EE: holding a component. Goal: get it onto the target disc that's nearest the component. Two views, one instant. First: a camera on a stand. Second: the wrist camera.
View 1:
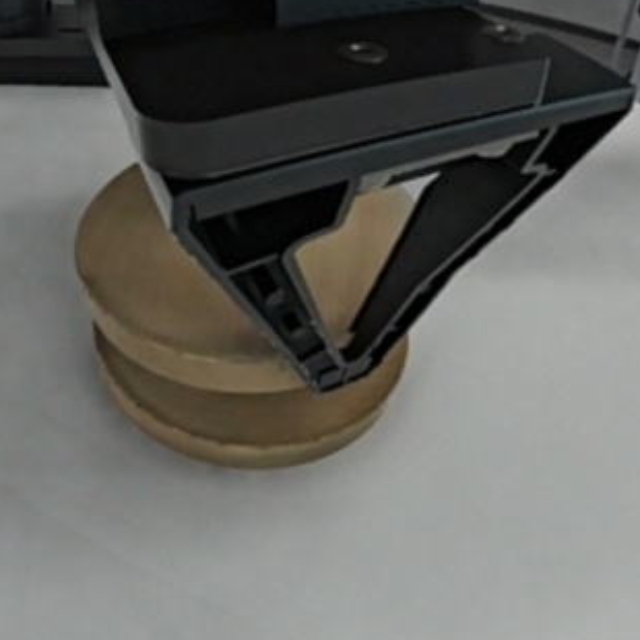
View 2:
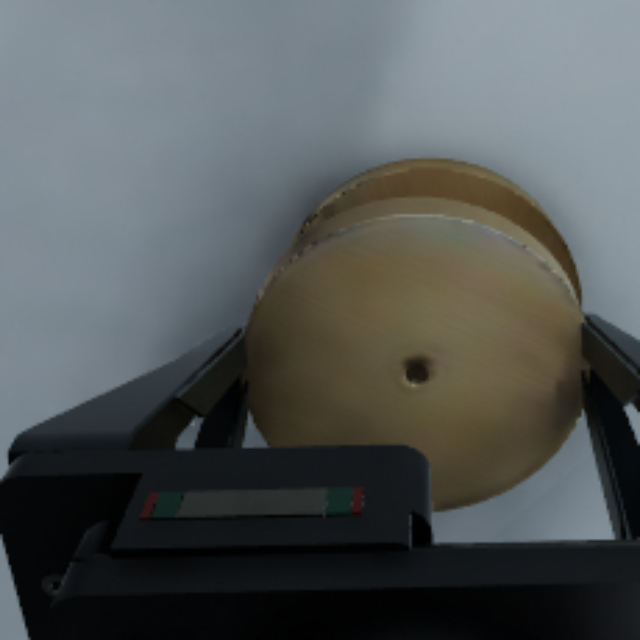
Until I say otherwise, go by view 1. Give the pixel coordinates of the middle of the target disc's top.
(253, 309)
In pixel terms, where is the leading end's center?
(251, 252)
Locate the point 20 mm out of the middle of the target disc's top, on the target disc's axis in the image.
(259, 255)
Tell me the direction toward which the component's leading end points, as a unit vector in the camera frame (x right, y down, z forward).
[0.01, 0.77, 0.64]
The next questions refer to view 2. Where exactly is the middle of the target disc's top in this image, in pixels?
(429, 316)
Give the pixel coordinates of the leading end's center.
(416, 349)
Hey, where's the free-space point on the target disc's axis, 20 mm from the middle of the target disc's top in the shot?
(431, 351)
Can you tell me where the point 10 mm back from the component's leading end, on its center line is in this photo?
(417, 372)
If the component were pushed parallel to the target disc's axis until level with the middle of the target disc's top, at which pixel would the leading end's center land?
(416, 318)
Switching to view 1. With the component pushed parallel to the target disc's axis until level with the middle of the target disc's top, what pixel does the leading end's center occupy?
(246, 300)
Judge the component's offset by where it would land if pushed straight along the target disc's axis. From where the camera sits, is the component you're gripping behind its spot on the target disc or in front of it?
Behind
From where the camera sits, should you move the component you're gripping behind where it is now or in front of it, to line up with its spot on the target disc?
In front
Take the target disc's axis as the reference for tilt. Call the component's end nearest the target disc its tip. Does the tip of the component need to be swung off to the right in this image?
No.
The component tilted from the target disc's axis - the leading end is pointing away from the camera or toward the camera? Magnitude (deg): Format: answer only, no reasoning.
Away, 2°
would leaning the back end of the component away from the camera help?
yes
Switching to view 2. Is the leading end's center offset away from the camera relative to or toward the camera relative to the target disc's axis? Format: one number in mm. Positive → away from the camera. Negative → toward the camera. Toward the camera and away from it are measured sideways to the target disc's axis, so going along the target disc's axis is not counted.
0.5
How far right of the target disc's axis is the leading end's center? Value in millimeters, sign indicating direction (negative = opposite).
-3.9
